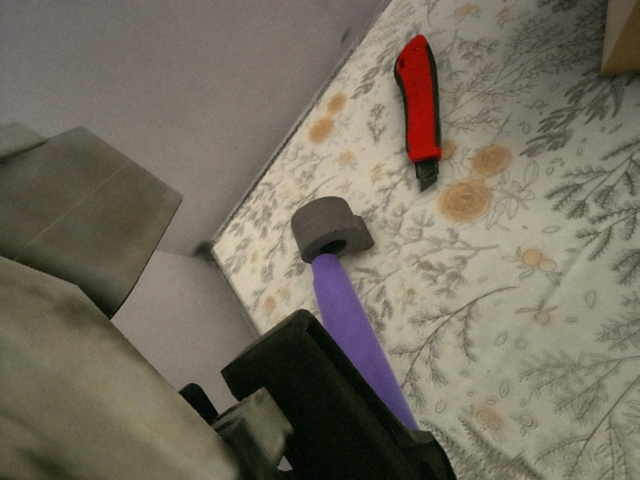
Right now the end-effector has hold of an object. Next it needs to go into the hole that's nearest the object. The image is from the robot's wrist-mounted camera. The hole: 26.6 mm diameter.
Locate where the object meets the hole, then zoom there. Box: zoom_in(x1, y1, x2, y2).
zoom_in(250, 220, 410, 380)
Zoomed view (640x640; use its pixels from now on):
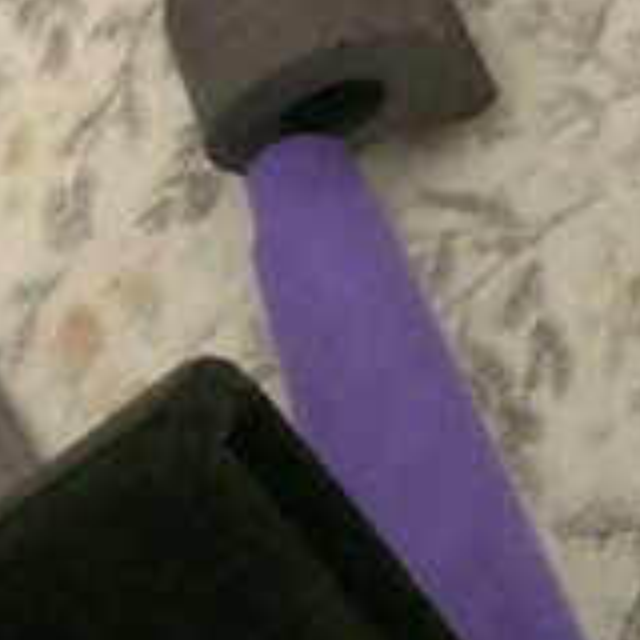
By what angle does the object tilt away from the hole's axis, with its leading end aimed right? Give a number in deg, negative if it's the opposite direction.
0
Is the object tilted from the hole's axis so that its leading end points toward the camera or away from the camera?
away
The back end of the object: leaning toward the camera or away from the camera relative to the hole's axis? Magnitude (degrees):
toward, 20°
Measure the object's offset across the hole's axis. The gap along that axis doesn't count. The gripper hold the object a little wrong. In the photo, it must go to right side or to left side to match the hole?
Right side
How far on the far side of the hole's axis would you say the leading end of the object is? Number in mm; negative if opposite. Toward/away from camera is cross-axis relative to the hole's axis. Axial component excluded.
3.1
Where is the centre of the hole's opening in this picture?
(332, 113)
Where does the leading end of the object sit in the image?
(297, 173)
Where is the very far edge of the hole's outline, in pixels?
(340, 136)
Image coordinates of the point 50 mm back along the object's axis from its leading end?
(365, 361)
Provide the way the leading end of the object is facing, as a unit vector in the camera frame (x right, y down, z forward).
[-0.24, -0.62, 0.75]
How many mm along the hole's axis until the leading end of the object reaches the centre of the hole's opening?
9.1 mm
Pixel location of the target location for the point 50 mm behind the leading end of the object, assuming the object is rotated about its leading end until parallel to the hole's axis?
(381, 392)
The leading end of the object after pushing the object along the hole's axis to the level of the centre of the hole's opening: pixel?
(284, 138)
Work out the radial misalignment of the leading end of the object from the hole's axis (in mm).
12.6 mm
